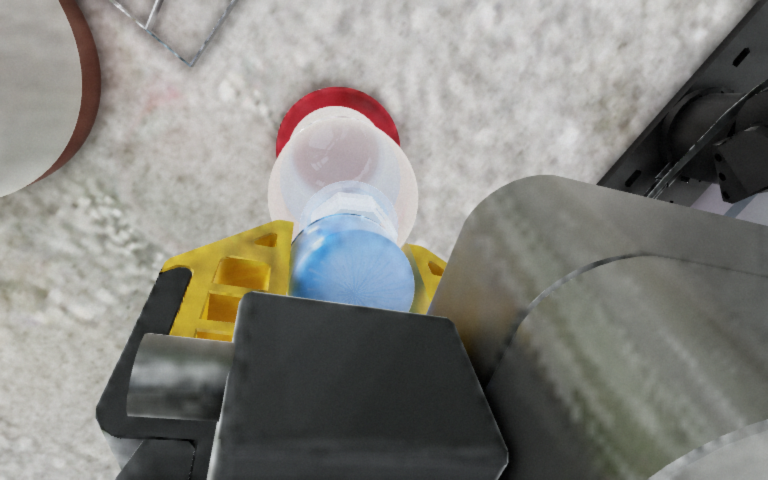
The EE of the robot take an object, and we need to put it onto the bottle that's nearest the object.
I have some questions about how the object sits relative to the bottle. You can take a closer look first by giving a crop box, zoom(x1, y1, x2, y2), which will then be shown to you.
zoom(230, 180, 430, 380)
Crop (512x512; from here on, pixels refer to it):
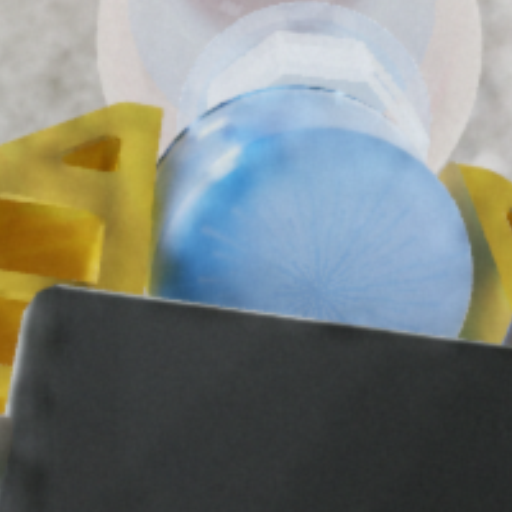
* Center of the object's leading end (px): (288, 229)
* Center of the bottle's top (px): (312, 174)
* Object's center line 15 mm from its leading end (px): (311, 277)
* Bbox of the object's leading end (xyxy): [137, 83, 433, 367]
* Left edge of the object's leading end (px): (137, 255)
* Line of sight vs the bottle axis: 19°
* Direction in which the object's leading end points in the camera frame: [-0.22, -0.25, 0.94]
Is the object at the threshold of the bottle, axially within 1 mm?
No
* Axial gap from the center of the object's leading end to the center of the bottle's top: 6.0 mm
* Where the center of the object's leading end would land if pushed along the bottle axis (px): (287, 210)
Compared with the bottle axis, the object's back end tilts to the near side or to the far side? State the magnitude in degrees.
Near side, 2°
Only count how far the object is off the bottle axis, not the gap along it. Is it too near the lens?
No
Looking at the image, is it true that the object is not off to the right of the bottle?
Yes
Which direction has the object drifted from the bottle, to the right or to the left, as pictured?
It has drifted to the left.
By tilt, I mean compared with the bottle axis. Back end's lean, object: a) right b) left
a
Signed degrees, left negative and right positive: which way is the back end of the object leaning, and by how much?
+7°
